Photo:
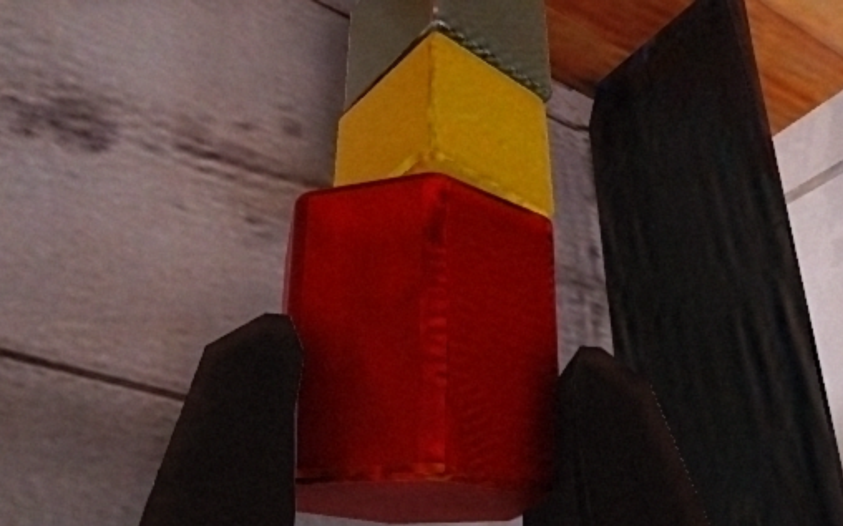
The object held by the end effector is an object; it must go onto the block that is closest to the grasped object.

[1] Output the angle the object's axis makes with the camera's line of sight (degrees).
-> 64 degrees
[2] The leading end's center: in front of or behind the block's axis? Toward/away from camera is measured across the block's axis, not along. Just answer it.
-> in front
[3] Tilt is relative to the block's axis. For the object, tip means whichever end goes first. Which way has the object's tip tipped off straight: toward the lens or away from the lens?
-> Toward the lens, by 10°.
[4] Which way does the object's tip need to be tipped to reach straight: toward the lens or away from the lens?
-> Away from the lens, by 10°.
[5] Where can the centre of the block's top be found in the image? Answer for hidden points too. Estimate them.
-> (440, 228)
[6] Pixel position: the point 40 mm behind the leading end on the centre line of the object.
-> (409, 499)
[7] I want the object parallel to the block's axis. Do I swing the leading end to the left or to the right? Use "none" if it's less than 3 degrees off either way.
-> none
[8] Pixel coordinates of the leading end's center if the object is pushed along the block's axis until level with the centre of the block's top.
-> (415, 161)
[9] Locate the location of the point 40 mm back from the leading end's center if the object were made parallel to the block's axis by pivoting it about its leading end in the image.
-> (411, 486)
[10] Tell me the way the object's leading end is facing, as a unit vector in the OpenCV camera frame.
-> [0.02, -0.94, 0.34]
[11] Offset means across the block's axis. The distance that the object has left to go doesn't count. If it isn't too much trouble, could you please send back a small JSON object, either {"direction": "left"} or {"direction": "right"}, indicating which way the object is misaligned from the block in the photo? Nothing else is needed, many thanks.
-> {"direction": "left"}
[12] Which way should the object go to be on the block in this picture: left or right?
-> right
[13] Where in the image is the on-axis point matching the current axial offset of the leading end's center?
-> (440, 299)
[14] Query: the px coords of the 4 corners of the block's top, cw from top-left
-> (329, 236), (430, 153), (554, 220), (448, 288)
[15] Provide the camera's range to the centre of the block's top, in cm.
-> 16.1 cm
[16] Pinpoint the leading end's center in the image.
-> (414, 237)
